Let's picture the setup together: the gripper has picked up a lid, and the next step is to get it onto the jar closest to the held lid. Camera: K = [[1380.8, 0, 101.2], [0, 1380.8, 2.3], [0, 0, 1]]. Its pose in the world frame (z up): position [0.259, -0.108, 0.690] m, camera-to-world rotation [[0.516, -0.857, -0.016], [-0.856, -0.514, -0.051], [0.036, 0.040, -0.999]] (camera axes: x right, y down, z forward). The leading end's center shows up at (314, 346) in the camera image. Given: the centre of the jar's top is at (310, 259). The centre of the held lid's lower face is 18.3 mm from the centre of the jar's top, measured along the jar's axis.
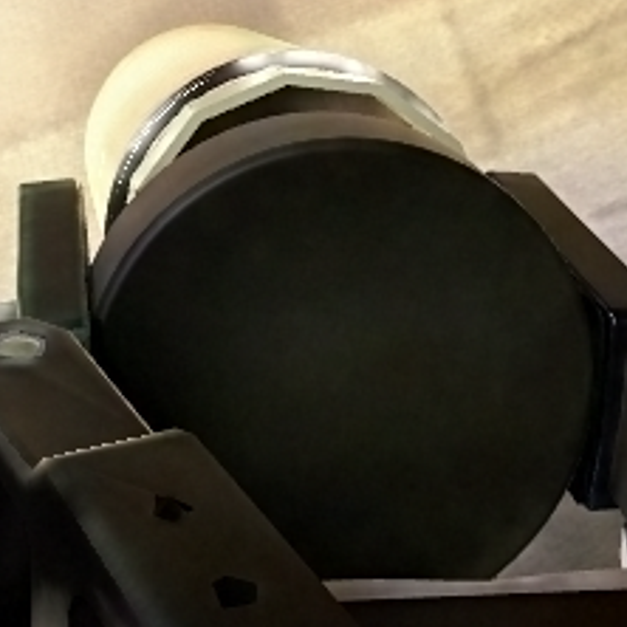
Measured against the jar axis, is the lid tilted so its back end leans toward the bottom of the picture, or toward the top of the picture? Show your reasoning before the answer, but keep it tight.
Leading end at (314, 346)
10 mm back along its center line: (335, 384)
If it were straight, that would be at (333, 375)
The difference has a component of 9.1 px toward the bottom of the picture
At about 10.21 px/mm, that's 9.1 / 10.21 = 0.9 mm
Its back end leans asin(0.9 / 10) = 5° that way, so its leading end points toward the top of the picture
So: down
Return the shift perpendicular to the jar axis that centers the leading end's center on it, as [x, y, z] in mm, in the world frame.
[5.8, -0.1, 0.0]
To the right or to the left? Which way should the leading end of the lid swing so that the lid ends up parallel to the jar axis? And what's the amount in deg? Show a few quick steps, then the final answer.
Leading end at (314, 346)
10 mm back along its center line: (335, 384)
If it were straight, that would be at (333, 375)
The difference has a component of 2.0 px to the right
At about 10.26 px/mm, that's 2.0 / 10.26 = 0.2 mm
Its back end leans asin(0.2 / 10) = 1° that way, so its leading end points to the left
So: right, 1°
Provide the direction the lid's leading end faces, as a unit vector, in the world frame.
[0.07, 0.06, -1.00]
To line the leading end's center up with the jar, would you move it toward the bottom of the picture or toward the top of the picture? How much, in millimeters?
up, 4.9 mm
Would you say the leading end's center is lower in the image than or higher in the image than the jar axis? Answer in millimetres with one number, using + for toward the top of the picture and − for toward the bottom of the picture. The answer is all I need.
-4.9
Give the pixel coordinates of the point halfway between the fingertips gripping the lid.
(268, 244)
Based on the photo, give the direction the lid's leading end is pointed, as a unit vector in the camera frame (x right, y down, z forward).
[-0.05, -0.13, 0.99]
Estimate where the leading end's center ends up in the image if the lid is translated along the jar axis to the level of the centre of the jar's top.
(284, 301)
